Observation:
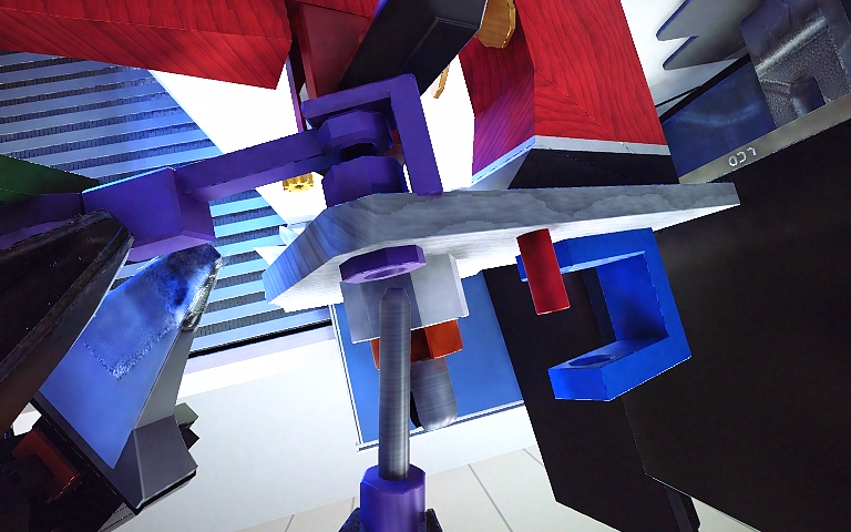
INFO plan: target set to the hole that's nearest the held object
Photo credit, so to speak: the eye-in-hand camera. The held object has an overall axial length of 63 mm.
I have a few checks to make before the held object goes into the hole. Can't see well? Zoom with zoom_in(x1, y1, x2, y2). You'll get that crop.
zoom_in(290, 210, 500, 420)
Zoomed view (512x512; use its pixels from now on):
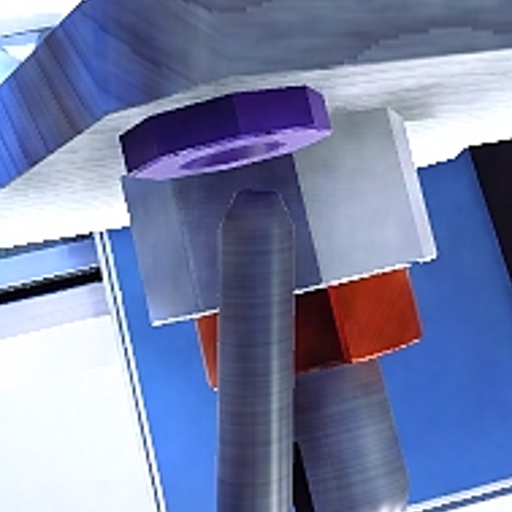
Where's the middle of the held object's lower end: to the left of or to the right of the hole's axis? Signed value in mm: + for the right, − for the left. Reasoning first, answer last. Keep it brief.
Leading end at [257, 189], hole at [232, 155]
Gap along the axis ≈ 3.6 mm
Pushed straight in, it lands at [248, 151]
Its miss has a component of 17.0 px to the right
Scale that way ≈ 10.8 px/mm
Offset = 17.0 / 10.8 = 1.6 mm
Answer: 1.6
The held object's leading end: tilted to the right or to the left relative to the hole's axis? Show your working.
Leading end at [257, 189]
20 mm back along its center line: [255, 406]
If it were straight, that would be at [306, 403]
The difference has a component of 51.4 px to the left
At about 11.05 px/mm, that's 51.4 / 11.05 = 4.7 mm
Its rear end leans asin(4.7 / 20) = 14° that way, so its leading end points to the right
Answer: right
